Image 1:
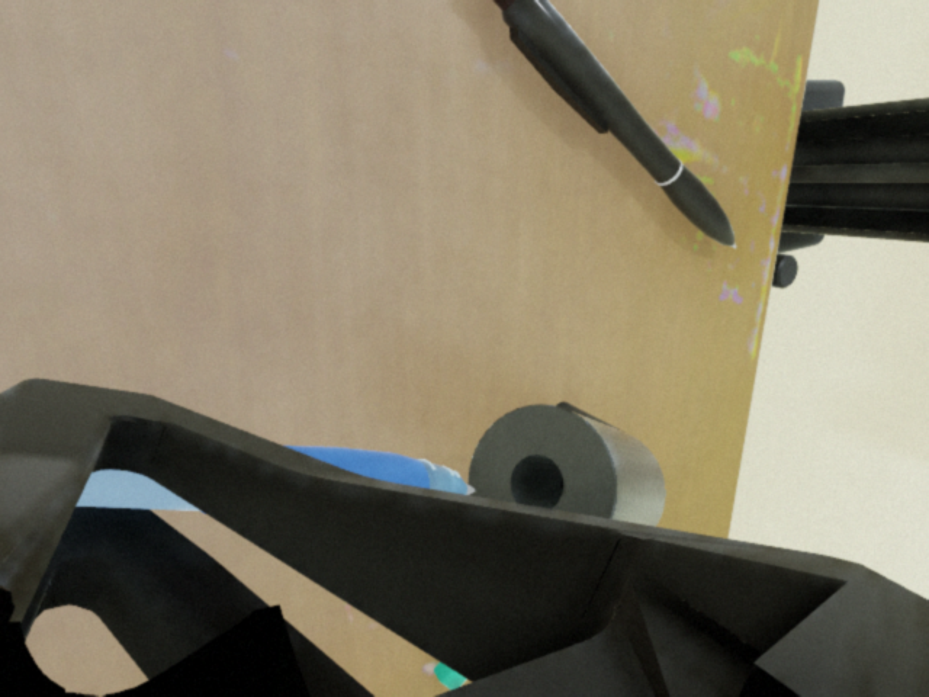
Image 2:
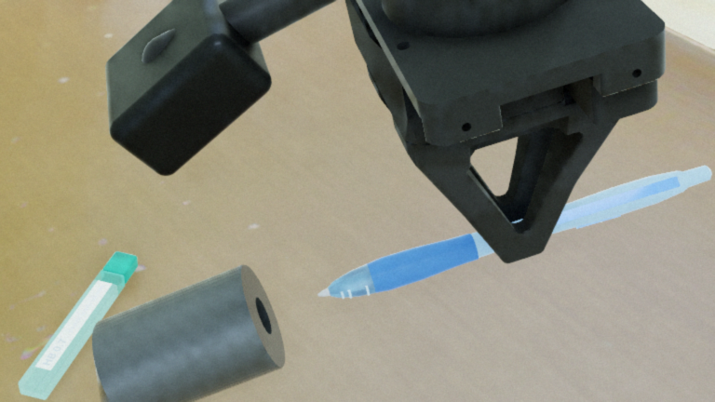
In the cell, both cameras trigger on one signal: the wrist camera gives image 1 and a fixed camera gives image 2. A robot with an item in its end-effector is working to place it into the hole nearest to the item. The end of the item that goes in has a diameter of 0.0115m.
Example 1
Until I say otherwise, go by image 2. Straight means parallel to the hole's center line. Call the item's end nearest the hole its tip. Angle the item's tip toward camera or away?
away
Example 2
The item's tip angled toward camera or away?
toward
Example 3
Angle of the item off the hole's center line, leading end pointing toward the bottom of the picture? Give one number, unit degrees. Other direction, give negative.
-3.7
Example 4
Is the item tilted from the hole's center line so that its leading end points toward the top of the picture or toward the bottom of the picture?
up
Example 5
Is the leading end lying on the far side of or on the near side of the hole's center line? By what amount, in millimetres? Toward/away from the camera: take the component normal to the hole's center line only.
far side, 6.4 mm
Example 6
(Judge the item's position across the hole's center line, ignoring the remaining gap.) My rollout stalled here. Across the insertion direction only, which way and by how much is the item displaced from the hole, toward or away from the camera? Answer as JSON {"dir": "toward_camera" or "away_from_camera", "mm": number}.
{"dir": "away_from_camera", "mm": 6.4}
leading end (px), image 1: (473, 490)
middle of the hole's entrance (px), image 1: (536, 483)
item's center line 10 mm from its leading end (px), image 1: (441, 488)
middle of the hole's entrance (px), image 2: (263, 315)
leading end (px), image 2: (317, 295)
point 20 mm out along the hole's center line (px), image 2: (318, 294)
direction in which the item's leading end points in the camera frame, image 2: [-0.95, 0.29, -0.06]
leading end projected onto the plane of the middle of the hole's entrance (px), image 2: (267, 314)
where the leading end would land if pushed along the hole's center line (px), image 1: (512, 491)
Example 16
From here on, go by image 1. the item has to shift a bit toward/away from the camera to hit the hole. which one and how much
toward, 6.1 mm
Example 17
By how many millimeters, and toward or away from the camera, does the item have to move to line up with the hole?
6.1 mm toward the camera.
